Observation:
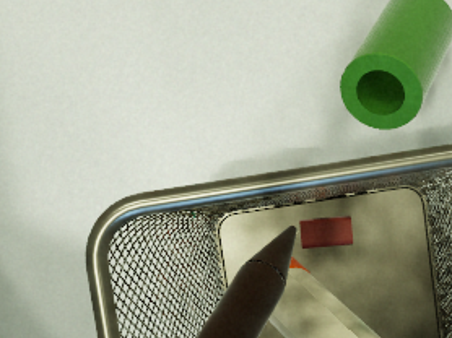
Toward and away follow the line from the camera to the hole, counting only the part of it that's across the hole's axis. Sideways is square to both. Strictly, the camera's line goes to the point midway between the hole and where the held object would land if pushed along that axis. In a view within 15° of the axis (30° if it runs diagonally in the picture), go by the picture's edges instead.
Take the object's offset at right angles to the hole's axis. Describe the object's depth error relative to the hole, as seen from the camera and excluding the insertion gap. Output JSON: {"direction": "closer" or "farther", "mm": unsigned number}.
{"direction": "farther", "mm": 6.5}
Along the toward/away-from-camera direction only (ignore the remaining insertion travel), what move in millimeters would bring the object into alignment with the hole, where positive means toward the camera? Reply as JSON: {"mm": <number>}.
{"mm": 6.5}
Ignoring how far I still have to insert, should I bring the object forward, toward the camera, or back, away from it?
I should bring it forward.
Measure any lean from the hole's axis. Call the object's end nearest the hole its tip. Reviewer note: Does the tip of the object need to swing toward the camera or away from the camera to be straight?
The tip needs to swing 6° away from the camera.
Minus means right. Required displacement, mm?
-2.3 mm
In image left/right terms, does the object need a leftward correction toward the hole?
No
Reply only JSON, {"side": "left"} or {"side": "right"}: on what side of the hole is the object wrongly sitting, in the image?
{"side": "left"}
